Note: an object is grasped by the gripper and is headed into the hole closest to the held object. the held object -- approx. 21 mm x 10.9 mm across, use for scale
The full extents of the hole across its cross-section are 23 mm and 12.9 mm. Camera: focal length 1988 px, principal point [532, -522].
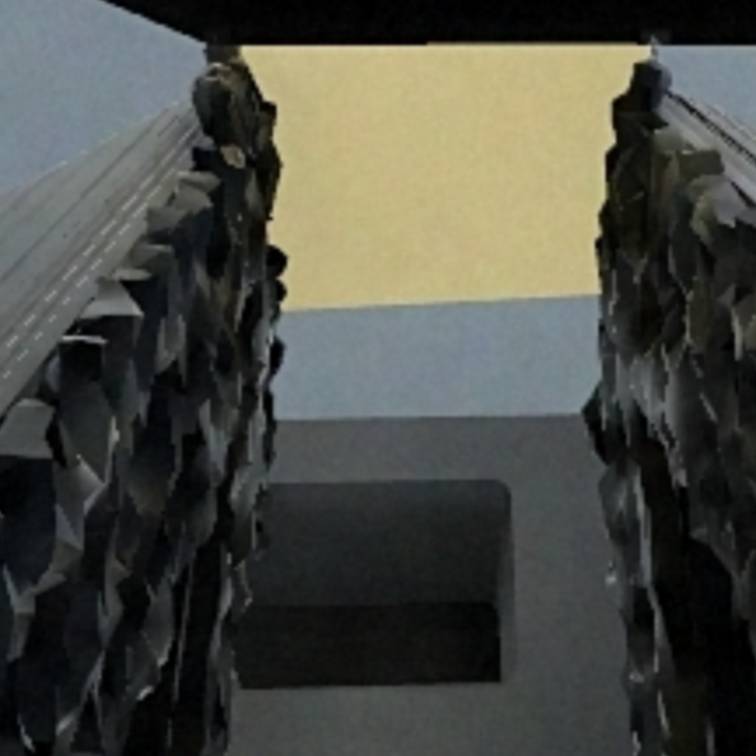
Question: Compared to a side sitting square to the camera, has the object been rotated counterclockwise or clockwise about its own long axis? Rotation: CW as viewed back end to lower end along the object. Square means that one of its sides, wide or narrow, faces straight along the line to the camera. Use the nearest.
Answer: Counterclockwise

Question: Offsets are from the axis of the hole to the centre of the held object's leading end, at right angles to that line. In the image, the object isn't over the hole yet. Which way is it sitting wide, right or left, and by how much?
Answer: Right, 5.3 mm

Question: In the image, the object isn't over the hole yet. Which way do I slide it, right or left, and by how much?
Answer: Left, 5.3 mm

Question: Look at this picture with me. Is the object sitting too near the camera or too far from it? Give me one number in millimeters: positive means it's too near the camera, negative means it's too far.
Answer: -4.4 mm

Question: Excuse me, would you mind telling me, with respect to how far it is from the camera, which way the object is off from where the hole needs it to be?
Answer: Too far from the camera

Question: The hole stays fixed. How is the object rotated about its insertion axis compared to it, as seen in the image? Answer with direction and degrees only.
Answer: counterclockwise 2 degrees

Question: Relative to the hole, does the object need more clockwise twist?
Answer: Yes.

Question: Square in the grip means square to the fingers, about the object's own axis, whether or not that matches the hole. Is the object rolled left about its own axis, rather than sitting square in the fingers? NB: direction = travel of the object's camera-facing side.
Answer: No

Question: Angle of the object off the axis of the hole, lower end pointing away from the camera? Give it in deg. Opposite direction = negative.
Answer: -7

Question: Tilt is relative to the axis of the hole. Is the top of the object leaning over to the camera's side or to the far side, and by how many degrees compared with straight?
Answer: To the far side, 7 degrees.

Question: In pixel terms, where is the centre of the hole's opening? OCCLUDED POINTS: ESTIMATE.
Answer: [340, 580]

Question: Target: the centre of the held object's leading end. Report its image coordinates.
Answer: [432, 227]

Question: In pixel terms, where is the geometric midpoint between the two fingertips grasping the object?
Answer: [435, 192]

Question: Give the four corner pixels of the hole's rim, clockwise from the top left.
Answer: [174, 485], [510, 478], [518, 682], [154, 692]

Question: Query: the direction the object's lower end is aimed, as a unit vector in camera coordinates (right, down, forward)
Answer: [-0.05, 0.86, 0.51]

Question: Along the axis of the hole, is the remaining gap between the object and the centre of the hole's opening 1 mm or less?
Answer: No

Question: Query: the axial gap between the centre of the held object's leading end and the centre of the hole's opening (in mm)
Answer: 34.6 mm

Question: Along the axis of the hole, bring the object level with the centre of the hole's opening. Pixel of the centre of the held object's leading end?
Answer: [420, 511]

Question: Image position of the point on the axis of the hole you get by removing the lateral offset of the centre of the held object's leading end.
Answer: [337, 300]

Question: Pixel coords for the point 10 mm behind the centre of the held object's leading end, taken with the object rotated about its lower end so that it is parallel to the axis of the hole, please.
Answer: [436, 124]
